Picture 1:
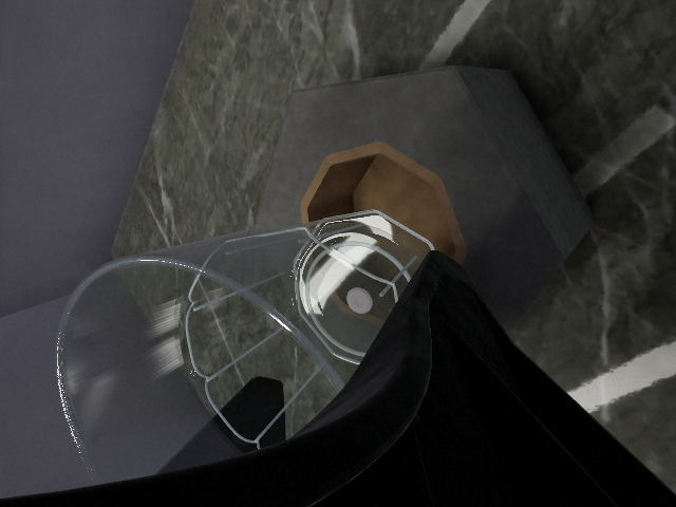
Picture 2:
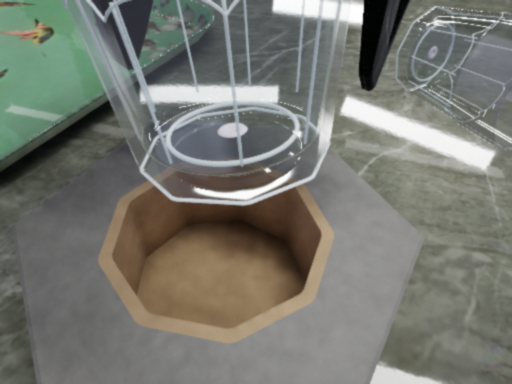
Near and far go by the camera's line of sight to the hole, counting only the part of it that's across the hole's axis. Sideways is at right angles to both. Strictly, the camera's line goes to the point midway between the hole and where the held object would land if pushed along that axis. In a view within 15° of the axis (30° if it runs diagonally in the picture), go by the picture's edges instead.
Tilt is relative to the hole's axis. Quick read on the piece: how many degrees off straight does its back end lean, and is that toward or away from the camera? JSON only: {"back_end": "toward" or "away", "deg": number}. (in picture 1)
{"back_end": "toward", "deg": 10}
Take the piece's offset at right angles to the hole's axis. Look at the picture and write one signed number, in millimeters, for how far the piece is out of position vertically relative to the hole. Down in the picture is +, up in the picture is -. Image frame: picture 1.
+17 mm
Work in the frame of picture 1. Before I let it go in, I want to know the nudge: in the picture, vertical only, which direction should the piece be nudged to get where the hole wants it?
Up
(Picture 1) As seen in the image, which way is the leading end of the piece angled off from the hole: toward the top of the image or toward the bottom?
top
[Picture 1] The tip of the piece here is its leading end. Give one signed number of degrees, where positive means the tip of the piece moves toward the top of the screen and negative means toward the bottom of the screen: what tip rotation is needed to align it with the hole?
-5
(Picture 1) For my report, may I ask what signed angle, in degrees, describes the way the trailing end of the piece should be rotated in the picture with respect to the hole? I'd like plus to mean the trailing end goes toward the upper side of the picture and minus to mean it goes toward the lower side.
+5°
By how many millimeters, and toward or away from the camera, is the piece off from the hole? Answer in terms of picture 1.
4 mm toward the camera.
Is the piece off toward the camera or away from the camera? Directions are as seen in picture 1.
toward the camera
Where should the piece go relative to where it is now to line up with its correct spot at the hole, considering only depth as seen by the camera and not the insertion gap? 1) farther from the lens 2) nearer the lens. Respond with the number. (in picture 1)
1
